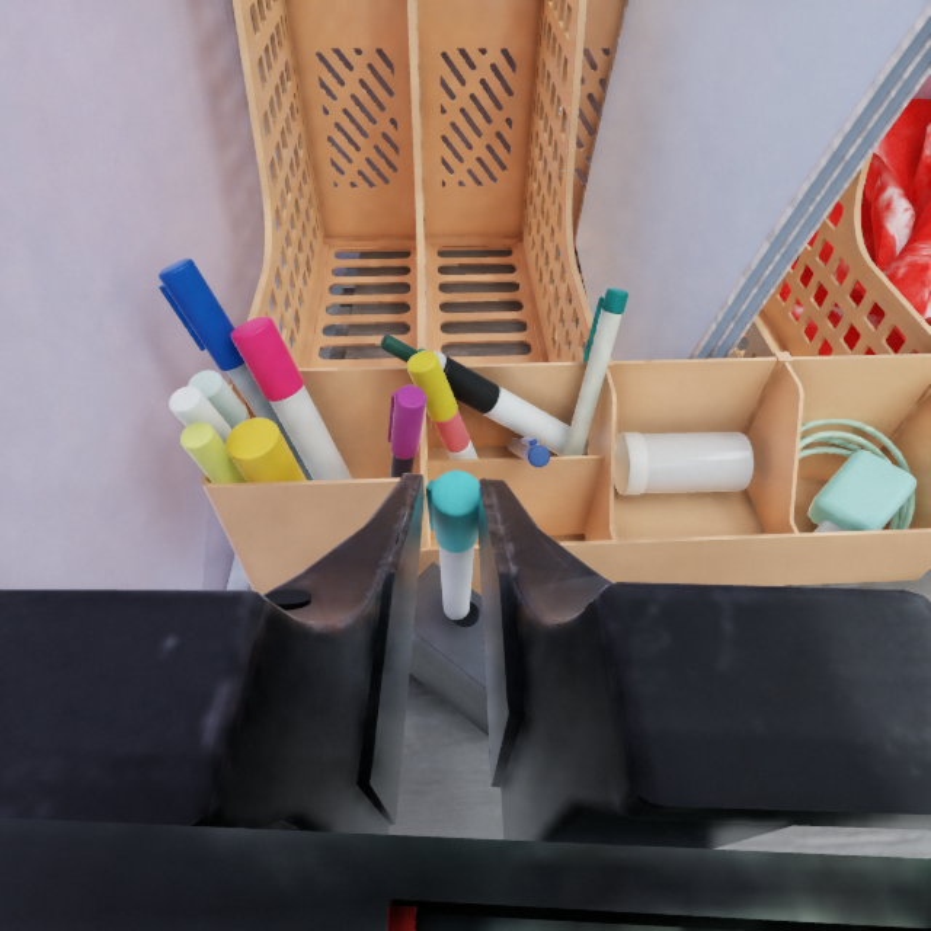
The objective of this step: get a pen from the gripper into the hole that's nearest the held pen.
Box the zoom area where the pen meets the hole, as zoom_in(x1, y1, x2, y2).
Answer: zoom_in(380, 520, 530, 670)
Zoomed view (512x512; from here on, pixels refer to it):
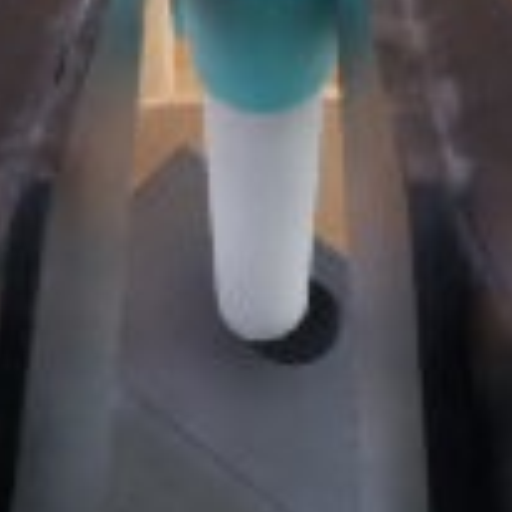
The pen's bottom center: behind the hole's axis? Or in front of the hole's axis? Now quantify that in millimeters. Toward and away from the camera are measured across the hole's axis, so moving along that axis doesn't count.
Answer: 0 mm
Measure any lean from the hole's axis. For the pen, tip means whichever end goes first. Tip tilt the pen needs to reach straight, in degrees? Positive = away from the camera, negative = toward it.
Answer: -14°
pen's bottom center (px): (262, 298)
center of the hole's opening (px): (292, 320)
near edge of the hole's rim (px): (291, 365)
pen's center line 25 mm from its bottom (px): (262, 238)
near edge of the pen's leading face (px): (261, 343)
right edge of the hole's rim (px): (342, 320)
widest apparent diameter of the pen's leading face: 89 px
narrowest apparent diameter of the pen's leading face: 88 px
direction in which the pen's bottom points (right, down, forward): [-0.01, 0.45, 0.89]
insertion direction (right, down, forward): [-0.01, 0.66, 0.75]
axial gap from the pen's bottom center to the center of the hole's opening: 4 mm
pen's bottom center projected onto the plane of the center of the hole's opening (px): (262, 316)
